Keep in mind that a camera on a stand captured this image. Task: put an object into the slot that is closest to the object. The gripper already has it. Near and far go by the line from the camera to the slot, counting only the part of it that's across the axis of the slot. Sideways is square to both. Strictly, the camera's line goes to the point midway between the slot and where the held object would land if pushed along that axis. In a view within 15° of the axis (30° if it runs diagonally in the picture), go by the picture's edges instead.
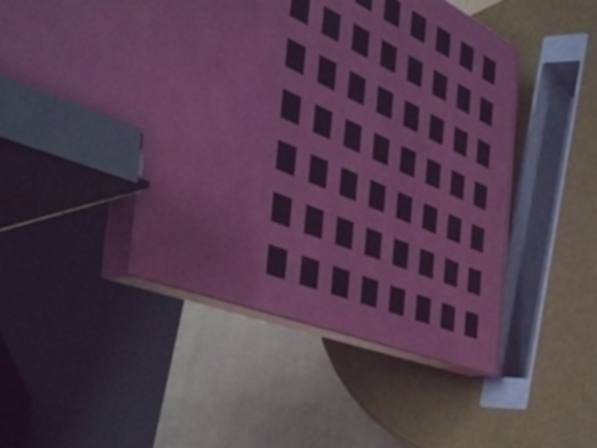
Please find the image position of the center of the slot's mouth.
[535, 214]
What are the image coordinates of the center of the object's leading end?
[501, 212]
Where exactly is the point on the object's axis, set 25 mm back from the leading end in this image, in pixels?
[419, 175]
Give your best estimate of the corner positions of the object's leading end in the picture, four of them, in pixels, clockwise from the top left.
[501, 58], [522, 55], [501, 374], [479, 374]
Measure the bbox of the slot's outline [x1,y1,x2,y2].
[488, 60, 580, 378]
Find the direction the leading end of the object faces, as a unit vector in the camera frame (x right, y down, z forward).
[0.58, 0.17, 0.80]
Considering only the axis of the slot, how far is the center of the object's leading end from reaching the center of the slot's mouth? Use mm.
7.2 mm
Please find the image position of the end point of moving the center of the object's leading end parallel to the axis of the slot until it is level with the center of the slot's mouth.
[518, 228]
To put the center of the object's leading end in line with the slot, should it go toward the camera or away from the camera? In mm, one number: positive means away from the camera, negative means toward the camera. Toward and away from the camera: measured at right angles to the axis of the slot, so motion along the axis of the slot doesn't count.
-0.6
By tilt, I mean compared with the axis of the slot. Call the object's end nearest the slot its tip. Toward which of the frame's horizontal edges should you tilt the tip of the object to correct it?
Toward the bottom edge
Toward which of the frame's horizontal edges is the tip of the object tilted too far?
Toward the top edge
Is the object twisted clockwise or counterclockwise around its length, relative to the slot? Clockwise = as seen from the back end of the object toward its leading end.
counterclockwise
